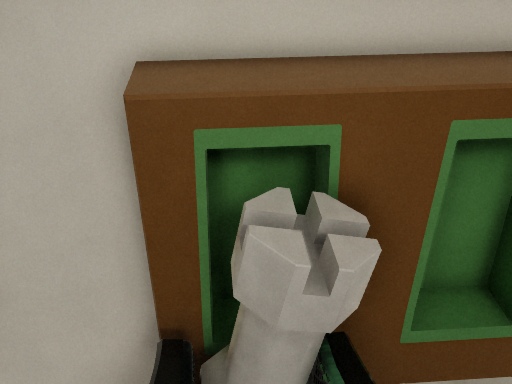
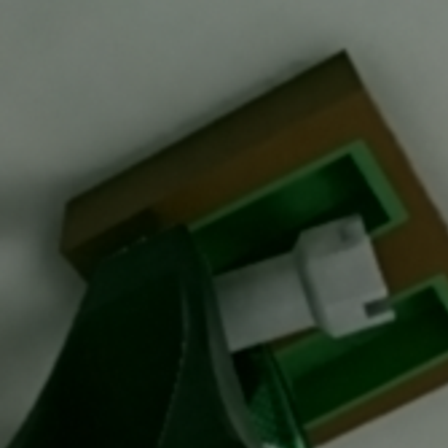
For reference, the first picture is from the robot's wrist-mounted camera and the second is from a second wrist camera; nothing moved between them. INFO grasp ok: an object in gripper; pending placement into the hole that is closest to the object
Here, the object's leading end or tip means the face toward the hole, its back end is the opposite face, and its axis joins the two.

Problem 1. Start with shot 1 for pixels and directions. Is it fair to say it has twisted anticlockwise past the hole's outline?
No

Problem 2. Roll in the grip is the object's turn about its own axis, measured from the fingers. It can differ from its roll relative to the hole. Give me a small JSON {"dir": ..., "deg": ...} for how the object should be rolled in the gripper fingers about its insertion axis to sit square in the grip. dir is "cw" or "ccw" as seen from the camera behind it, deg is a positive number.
{"dir": "ccw", "deg": 10}

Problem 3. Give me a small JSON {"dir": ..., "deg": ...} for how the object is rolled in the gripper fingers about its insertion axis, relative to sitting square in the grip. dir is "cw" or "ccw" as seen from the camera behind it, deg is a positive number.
{"dir": "cw", "deg": 10}

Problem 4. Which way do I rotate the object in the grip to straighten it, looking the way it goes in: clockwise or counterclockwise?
counterclockwise

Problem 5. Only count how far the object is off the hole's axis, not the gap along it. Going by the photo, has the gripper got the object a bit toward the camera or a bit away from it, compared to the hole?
A bit away from the camera, 5 mm.

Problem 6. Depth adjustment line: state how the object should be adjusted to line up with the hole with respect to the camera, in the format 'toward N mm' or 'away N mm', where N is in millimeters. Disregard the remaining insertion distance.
toward 5 mm

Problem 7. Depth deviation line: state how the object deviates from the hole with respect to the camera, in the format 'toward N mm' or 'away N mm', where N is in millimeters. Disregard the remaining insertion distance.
away 5 mm
